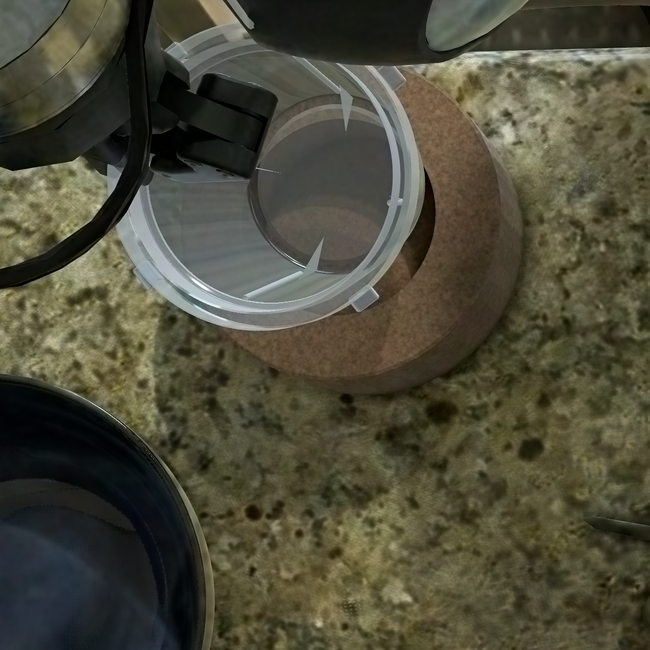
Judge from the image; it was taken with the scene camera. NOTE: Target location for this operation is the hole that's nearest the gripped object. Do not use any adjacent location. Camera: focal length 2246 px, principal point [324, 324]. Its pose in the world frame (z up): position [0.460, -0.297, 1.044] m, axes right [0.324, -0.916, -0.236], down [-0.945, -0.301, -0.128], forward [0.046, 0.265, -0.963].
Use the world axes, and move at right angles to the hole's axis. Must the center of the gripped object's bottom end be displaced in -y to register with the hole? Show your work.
Move right ≈ -2.0 mm, along [0.33, -0.94, 0.00]
Move down in the image ≈ 11.0 mm, along [-0.94, -0.33, 0.00]
y: -2.0 × -0.94 + 11.0 × -0.33 = -1.8 mm
So: Yes

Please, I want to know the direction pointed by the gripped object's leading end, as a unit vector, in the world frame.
[0.14, 0.12, -0.98]

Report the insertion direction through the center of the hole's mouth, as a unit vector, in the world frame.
[0.00, 0.00, -1.00]

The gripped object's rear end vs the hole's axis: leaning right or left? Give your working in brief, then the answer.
Leading end at [336, 184]
50 mm back along its center line: [314, 182]
If it were straight, that would be at [305, 159]
The difference has a component of 8.5 px right
At about 2.56 px/mm, that's 8.5 / 2.56 = 3.3 mm
Its rear end leans asin(3.3 / 50) = 4° that way, so its leading end points left
So: Right

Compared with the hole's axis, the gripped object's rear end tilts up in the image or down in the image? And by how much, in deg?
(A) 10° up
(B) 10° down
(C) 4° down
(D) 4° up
B

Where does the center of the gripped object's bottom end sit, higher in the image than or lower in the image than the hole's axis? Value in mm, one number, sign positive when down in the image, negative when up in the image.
-11.0

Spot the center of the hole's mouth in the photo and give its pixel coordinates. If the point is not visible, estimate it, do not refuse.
[337, 216]

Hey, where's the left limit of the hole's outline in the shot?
[241, 220]

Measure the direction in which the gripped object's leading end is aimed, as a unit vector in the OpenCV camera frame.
[0.17, -0.04, 0.98]

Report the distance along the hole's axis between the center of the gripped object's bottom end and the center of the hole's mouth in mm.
10.3 mm

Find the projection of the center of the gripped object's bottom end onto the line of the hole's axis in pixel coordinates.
[331, 211]
